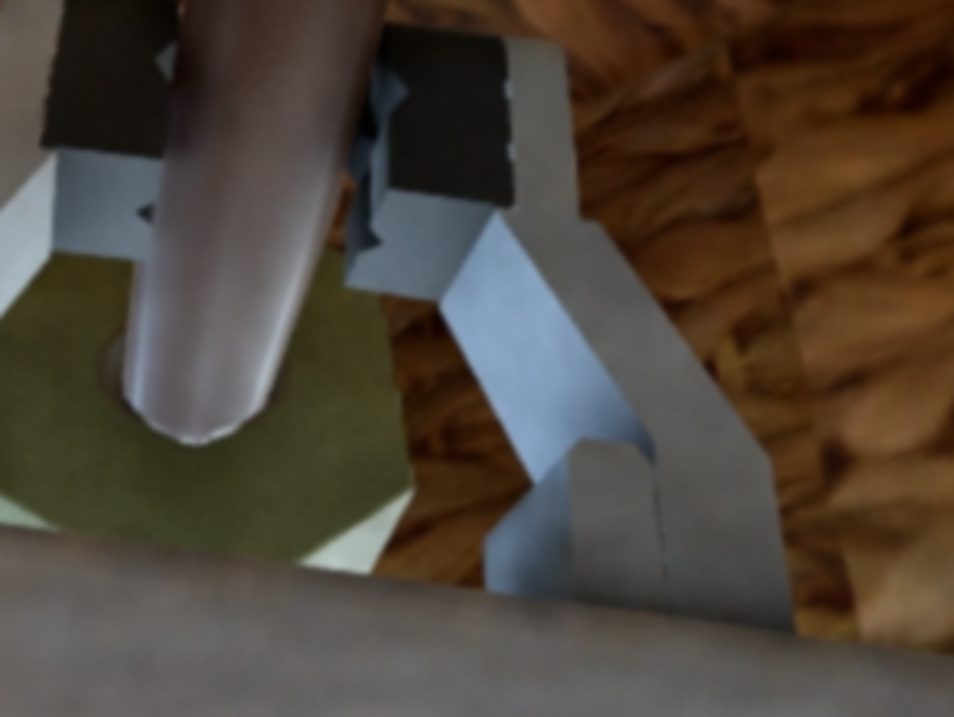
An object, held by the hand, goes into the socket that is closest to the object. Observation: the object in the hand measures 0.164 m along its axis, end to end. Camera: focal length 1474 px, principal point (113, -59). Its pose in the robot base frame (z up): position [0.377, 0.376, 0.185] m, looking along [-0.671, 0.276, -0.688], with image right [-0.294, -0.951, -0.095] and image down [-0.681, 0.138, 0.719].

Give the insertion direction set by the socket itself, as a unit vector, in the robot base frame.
[-0.93, 0.37, 0.00]

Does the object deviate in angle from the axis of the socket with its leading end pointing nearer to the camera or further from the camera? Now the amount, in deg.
0 deg

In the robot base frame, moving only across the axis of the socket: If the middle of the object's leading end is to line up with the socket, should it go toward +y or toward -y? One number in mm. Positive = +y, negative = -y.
-1

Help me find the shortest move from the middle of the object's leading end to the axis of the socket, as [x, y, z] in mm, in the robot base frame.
[-0.5, -1.3, -12.6]

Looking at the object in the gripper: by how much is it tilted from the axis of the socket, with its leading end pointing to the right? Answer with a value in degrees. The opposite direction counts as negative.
0

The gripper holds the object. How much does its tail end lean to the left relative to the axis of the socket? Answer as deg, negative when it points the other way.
0

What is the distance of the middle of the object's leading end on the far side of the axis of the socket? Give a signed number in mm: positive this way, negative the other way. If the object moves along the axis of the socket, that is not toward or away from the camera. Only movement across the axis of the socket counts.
-13

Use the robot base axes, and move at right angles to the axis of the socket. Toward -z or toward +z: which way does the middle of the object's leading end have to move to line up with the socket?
-z

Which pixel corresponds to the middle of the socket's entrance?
(195, 369)

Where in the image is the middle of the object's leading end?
(193, 401)

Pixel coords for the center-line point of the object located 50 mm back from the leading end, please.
(254, 147)

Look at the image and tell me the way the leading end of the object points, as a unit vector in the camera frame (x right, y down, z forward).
[-0.07, 0.68, 0.73]

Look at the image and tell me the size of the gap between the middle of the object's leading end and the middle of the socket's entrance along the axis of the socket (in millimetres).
17 mm

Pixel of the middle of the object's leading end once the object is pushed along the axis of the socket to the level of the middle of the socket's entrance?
(177, 463)
